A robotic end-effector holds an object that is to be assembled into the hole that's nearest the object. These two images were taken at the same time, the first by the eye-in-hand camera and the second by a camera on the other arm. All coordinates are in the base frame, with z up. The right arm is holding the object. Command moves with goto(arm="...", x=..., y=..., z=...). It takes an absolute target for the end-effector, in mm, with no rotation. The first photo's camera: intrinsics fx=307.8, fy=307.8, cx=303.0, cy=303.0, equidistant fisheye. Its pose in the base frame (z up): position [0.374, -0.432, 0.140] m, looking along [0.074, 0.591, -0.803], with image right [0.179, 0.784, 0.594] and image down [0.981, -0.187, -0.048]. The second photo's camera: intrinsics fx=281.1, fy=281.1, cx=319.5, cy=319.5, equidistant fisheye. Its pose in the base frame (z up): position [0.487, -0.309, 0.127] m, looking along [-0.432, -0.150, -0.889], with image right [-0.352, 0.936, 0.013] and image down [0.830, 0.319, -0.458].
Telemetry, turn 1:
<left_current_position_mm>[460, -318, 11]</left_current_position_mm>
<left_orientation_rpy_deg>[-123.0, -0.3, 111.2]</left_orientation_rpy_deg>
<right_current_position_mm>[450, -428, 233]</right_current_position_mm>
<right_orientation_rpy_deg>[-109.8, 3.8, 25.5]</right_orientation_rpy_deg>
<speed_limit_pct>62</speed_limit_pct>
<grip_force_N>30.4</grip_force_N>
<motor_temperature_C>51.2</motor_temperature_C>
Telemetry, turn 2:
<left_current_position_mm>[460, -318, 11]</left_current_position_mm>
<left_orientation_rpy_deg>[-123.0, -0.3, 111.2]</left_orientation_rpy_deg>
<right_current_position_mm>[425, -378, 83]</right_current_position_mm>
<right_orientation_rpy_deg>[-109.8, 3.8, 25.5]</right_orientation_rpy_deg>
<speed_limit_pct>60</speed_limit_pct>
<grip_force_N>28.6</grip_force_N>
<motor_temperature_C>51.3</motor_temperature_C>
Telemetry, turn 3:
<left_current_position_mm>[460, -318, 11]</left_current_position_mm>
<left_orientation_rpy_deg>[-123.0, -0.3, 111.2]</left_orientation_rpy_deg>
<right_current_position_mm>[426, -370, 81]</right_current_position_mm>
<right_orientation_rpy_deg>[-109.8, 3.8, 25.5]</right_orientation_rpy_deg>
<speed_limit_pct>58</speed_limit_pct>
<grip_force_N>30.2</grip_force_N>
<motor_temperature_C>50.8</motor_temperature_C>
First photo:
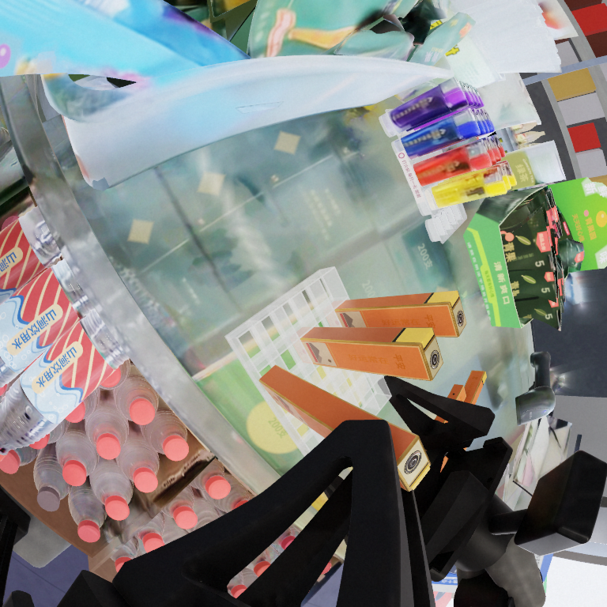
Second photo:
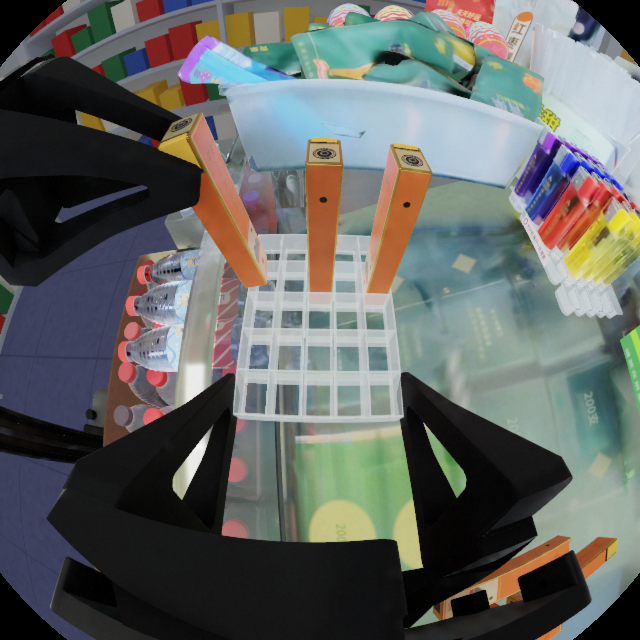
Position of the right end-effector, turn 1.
[450, -428, 233]
